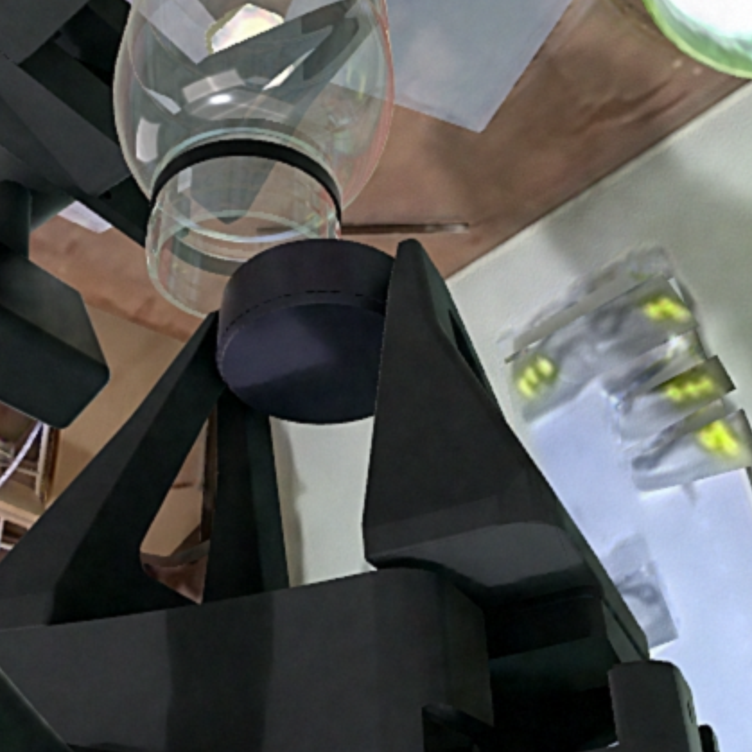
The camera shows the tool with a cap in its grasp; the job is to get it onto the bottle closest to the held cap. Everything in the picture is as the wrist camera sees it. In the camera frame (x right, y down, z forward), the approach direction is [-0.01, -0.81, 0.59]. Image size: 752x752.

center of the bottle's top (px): (241, 273)
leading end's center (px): (322, 311)
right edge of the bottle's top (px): (337, 275)
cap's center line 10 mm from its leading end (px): (322, 352)
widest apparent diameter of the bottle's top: 189 px
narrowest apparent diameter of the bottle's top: 112 px
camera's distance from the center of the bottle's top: 16.0 cm
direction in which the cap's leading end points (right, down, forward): [-0.02, -0.73, 0.68]
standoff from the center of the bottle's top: 6 mm
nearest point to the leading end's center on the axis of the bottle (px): (240, 300)
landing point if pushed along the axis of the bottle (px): (321, 284)
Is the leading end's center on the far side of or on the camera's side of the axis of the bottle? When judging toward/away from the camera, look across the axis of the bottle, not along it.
far side
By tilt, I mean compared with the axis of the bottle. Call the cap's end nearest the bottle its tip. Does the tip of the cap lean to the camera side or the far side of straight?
It leans to the far side, by 7°.
